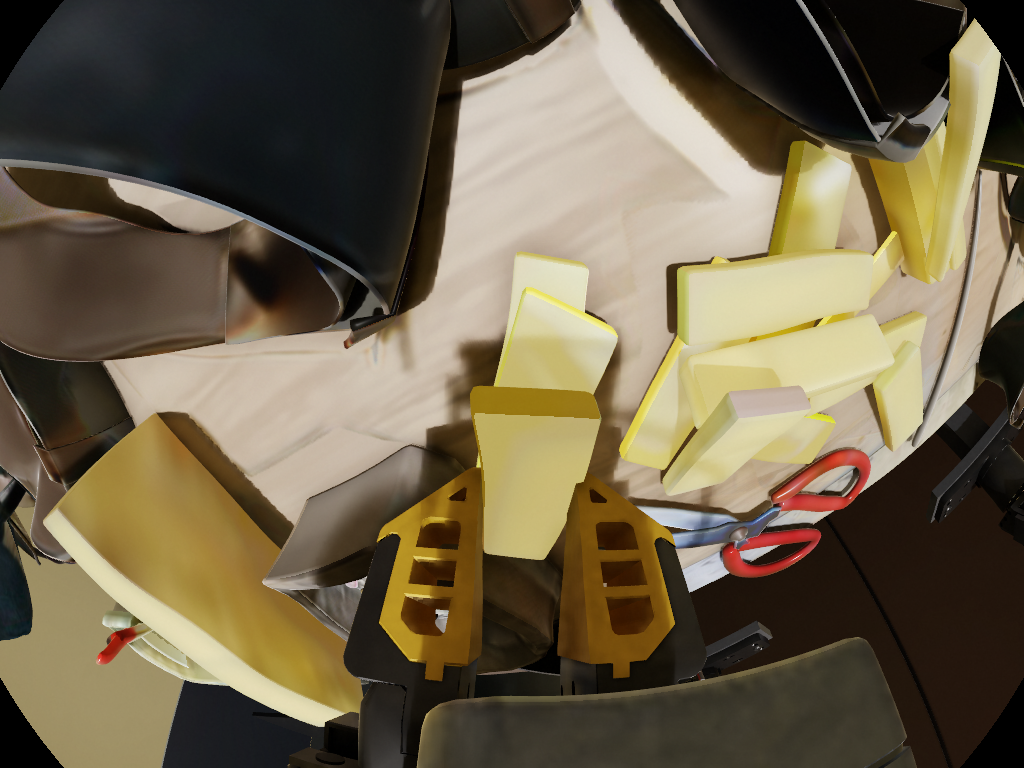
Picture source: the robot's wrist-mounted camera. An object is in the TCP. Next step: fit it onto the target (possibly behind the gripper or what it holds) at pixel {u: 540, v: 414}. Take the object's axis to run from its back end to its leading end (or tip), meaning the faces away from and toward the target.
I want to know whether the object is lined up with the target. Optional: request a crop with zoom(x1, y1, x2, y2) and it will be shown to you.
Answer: zoom(290, 140, 800, 650)
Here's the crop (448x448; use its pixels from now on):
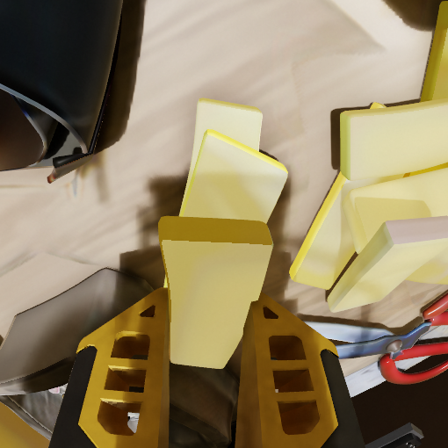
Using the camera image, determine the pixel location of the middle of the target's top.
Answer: [220, 241]
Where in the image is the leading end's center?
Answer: [206, 303]
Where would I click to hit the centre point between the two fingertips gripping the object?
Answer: [208, 291]
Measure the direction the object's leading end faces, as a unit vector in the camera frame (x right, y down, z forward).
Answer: [0.01, -0.72, 0.70]
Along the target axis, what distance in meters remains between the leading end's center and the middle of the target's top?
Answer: 0.012 m
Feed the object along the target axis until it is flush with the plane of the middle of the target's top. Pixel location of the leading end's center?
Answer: [203, 282]
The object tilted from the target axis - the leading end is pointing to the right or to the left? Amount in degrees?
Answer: 5.5° right
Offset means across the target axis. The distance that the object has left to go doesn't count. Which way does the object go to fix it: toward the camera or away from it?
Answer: Toward the camera, 20 mm.
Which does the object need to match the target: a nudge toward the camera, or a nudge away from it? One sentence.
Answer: It needs a nudge toward the camera.
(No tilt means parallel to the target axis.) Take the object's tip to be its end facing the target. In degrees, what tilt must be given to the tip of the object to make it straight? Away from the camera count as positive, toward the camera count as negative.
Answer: +12.7°
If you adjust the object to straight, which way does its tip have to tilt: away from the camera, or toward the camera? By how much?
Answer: Away from the camera, 12.7 degrees
